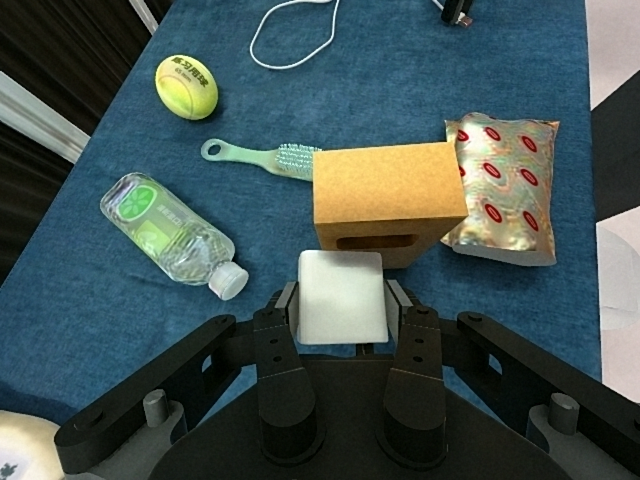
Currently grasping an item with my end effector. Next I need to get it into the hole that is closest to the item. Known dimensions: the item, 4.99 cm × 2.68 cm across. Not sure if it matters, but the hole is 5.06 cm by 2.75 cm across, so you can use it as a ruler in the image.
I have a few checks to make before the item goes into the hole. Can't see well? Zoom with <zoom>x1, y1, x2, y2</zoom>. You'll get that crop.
<zoom>230, 140, 490, 400</zoom>
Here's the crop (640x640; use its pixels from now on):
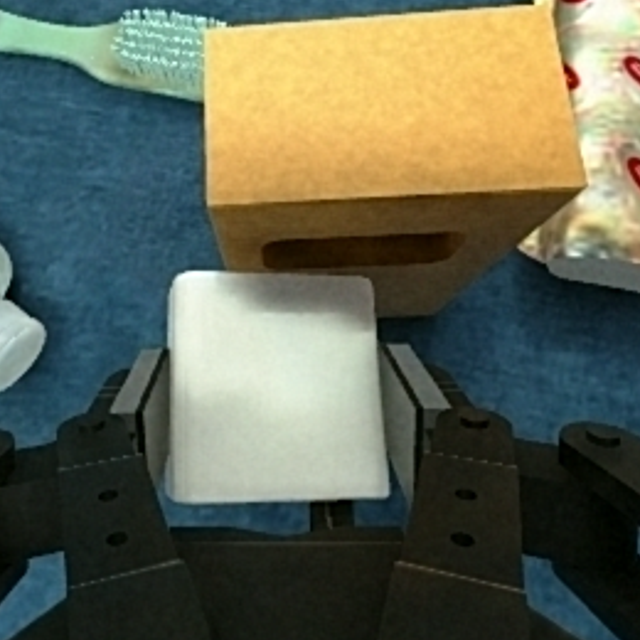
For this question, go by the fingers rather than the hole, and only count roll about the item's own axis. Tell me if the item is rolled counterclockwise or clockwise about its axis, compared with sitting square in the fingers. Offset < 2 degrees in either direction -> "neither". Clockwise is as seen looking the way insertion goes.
Clockwise
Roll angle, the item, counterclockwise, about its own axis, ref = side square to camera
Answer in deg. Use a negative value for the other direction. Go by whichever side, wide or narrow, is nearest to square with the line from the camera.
-14
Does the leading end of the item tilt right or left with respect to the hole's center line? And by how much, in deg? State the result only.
1 degree right
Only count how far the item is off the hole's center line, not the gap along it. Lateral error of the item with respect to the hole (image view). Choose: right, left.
Left
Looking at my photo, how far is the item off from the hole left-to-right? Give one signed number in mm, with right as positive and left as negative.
-24 mm
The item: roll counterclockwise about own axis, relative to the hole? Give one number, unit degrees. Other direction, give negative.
-15
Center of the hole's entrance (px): (359, 252)
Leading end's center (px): (267, 285)
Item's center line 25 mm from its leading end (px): (271, 384)
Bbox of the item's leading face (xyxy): [167, 268, 379, 299]
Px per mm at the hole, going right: 3.9
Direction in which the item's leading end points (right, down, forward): [-0.01, -0.95, 0.30]
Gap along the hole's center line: 8 mm
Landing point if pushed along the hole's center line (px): (266, 256)
